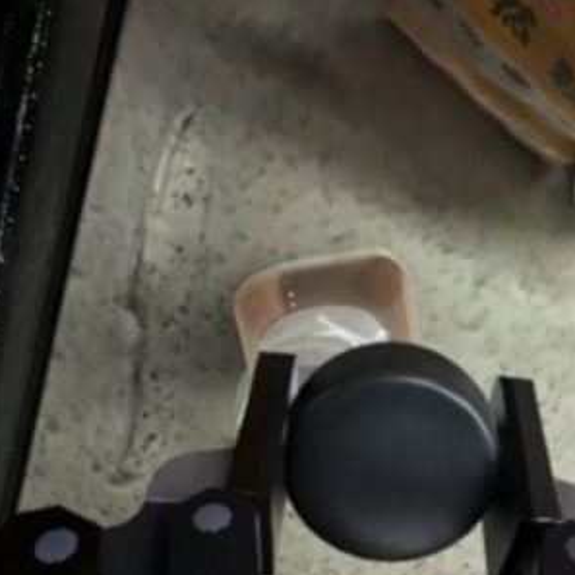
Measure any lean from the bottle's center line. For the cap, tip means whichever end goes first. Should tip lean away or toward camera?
away
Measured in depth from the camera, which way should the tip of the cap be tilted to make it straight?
Away from the camera
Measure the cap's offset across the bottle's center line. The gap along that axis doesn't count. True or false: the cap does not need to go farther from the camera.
False
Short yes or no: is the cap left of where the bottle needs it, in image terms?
No
